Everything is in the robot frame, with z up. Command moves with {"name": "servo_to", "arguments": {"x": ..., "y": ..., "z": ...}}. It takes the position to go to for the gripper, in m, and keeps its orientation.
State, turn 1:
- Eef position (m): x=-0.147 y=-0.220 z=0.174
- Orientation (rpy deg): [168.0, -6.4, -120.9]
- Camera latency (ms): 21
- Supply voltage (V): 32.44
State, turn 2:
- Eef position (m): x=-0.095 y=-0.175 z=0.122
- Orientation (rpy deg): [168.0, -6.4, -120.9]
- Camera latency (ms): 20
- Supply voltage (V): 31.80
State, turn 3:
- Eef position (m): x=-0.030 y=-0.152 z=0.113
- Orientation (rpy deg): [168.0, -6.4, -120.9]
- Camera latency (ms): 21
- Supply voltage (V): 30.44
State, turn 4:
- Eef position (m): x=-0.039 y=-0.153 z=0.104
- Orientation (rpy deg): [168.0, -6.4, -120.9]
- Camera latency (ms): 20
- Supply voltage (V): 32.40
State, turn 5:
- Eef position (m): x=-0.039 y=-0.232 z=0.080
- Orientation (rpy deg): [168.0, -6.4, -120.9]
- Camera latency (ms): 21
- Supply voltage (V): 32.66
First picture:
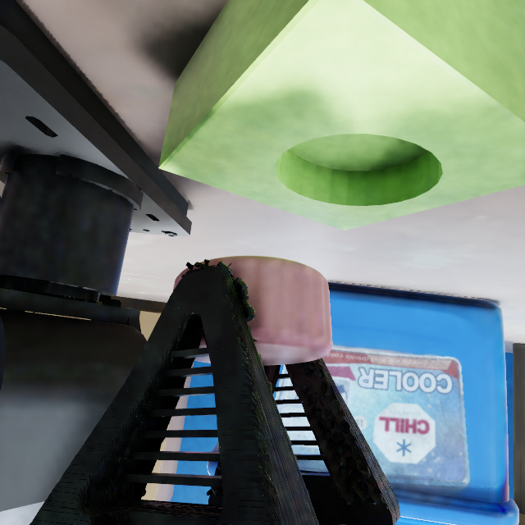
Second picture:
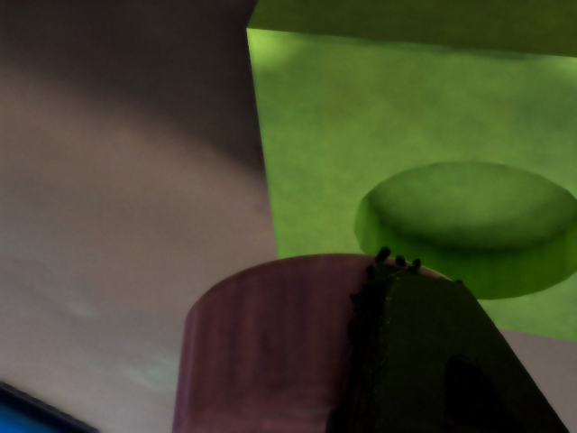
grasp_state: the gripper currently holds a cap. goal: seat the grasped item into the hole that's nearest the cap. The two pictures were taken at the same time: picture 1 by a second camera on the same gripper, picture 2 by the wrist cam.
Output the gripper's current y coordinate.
-0.232 m
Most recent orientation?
[168.0, -6.4, -120.9]
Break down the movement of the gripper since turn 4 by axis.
x=0.000 y=-0.079 z=-0.024
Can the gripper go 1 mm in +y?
{"name": "servo_to", "arguments": {"x": -0.039, "y": -0.231, "z": 0.080}}
